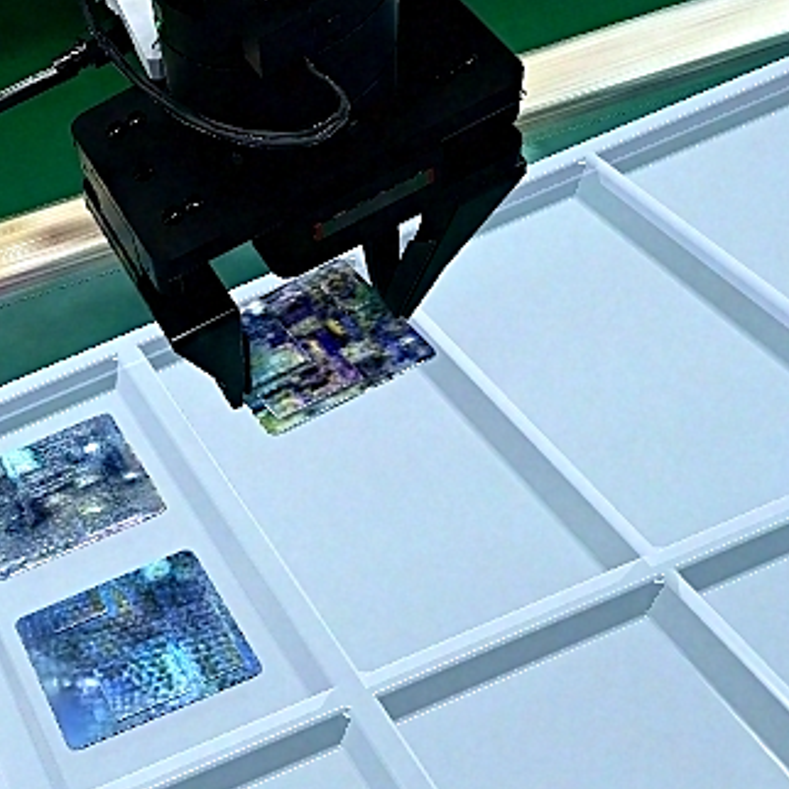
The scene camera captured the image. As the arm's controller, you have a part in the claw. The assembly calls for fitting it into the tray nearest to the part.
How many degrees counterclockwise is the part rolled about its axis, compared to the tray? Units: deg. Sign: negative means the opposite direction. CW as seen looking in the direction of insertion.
-1
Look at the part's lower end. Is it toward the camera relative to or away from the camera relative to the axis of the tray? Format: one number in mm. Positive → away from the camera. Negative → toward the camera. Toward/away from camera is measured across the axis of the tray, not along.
+23.2
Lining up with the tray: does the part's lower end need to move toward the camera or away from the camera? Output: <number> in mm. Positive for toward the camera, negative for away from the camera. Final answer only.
+23.2
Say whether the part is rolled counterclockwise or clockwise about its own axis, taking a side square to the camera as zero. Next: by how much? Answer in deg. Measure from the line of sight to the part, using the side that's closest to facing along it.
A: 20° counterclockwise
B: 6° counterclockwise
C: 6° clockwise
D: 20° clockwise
A
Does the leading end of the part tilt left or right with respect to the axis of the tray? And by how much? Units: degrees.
7° right
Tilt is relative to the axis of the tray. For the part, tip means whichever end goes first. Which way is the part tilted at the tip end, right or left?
Right
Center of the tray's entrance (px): (357, 435)
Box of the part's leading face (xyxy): [192, 258, 440, 438]
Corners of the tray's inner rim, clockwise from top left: (135, 344), (354, 252), (646, 555), (360, 676)
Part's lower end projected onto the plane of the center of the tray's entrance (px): (309, 391)
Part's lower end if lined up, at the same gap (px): (358, 388)
